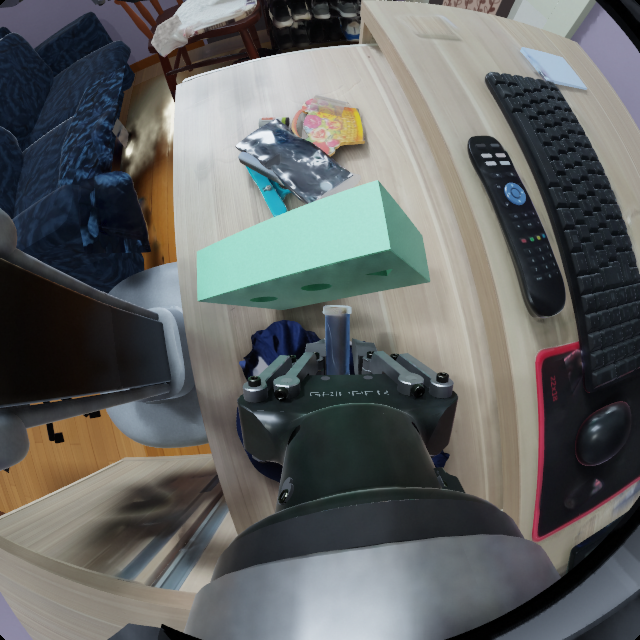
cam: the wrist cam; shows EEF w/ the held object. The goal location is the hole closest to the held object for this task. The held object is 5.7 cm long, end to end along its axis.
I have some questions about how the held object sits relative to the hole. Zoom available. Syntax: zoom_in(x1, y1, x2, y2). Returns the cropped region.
zoom_in(260, 250, 410, 400)
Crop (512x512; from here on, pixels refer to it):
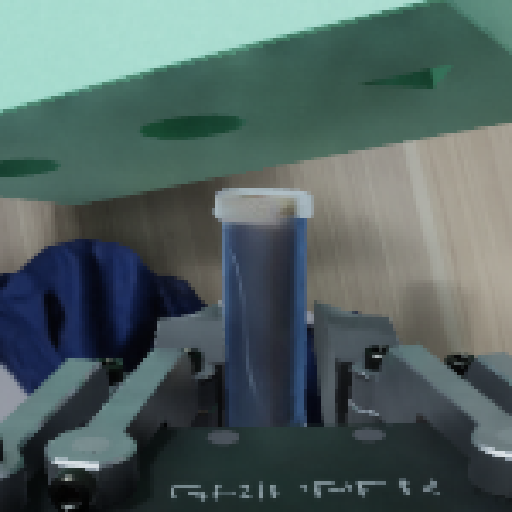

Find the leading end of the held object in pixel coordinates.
[263, 191]

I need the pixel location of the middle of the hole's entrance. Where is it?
[192, 127]

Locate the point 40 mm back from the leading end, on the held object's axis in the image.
[259, 376]

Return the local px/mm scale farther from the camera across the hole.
1.0

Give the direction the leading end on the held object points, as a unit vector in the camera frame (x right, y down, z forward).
[0.01, -0.99, -0.11]

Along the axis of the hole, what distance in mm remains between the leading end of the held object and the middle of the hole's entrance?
16.3 mm

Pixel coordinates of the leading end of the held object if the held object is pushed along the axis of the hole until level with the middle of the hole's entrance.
[254, 116]

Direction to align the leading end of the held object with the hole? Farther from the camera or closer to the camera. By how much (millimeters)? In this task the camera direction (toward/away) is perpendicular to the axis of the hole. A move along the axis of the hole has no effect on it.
Hard to tell from this view: somewhere between 6.0 mm closer and 10.0 mm farther. I'd look again from closer, or from another side.

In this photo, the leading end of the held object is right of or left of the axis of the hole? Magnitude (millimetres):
Right, 13.7 mm

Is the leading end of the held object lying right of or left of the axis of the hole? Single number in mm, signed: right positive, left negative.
13.7

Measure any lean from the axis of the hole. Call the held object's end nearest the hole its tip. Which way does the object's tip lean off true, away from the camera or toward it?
Toward

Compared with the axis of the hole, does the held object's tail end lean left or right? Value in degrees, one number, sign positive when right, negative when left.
-7

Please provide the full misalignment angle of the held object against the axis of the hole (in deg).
14 deg
